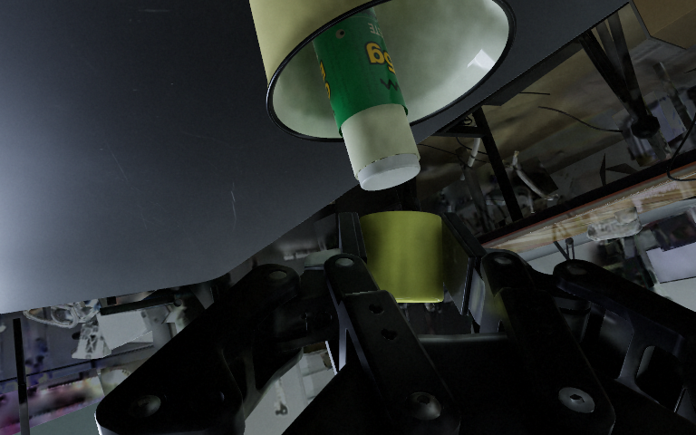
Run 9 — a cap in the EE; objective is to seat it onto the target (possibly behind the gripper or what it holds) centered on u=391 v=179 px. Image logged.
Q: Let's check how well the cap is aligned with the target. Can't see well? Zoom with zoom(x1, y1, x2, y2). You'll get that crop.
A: zoom(260, 100, 510, 350)
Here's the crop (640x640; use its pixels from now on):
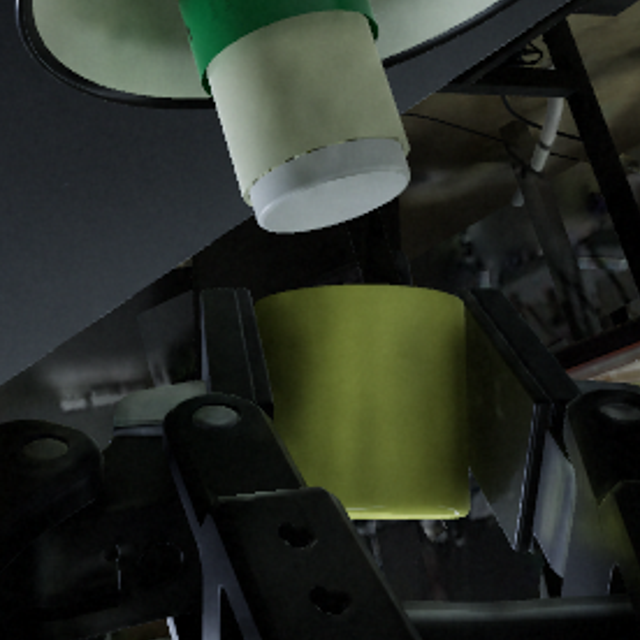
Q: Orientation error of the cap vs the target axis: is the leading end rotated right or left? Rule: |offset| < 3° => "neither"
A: right
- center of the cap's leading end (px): (357, 307)
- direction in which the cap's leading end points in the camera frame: [0.01, -0.98, 0.21]
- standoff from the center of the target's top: 18.6 mm
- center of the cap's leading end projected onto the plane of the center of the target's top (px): (321, 189)
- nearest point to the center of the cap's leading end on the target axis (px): (370, 315)
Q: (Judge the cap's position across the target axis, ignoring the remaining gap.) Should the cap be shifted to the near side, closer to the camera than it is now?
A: No
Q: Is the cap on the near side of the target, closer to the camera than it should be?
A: Yes
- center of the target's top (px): (335, 203)
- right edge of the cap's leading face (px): (464, 304)
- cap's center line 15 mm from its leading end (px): (359, 410)
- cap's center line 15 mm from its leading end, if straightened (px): (387, 406)
